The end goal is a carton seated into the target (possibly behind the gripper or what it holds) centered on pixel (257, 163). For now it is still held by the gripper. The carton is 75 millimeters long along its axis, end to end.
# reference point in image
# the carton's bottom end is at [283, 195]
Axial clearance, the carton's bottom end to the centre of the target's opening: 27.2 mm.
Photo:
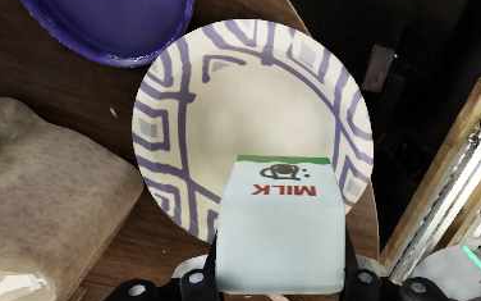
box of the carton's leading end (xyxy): [237, 153, 329, 231]

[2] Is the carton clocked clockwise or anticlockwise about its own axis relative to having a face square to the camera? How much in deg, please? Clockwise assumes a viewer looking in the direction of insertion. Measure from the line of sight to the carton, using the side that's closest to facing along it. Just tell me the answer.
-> clockwise, 0.9 degrees
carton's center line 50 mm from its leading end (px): [282, 247]

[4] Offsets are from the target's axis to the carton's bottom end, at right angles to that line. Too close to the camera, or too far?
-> Too far.

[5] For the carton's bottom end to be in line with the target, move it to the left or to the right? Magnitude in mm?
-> left, 17.8 mm

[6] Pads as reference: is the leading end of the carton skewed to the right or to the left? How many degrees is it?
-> 0.0 degrees
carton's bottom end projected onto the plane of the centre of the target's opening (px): [283, 176]
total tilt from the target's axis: 0.5 degrees
